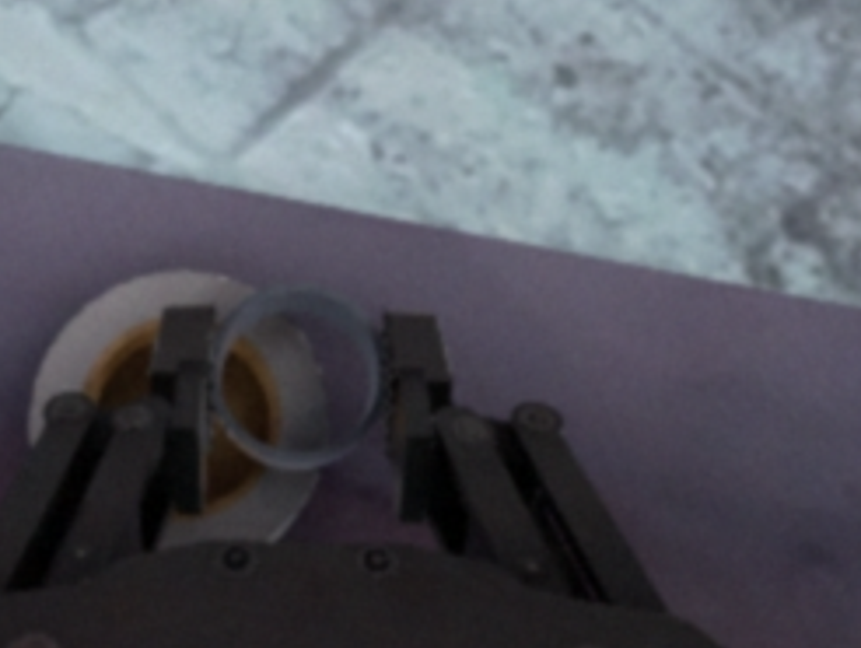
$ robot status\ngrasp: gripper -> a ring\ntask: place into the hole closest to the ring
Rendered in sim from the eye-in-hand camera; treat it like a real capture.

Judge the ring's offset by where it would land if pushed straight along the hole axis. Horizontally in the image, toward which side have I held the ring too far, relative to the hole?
The right.
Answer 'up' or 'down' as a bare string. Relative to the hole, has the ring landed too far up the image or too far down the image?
up
